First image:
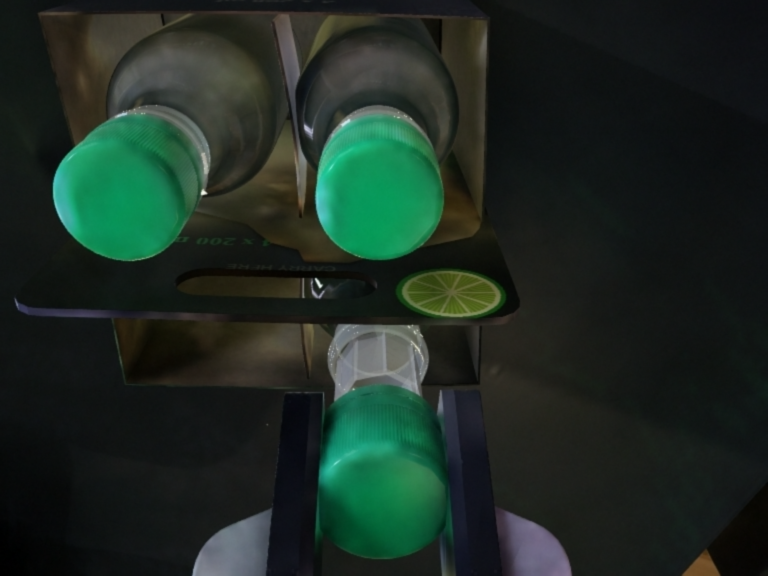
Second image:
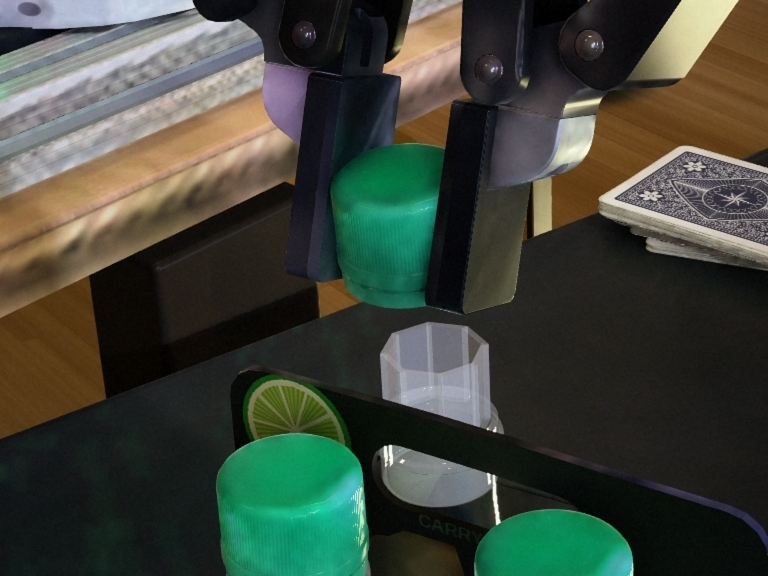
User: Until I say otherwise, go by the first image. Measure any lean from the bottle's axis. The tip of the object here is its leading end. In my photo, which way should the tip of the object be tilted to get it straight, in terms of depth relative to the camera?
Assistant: Toward the camera
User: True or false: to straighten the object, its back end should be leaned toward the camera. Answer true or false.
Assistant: false
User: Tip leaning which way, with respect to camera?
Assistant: Away from the camera.
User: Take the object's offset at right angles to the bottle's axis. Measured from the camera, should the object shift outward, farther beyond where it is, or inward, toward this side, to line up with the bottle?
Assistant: Outward
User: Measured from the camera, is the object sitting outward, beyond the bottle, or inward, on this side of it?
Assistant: Inward
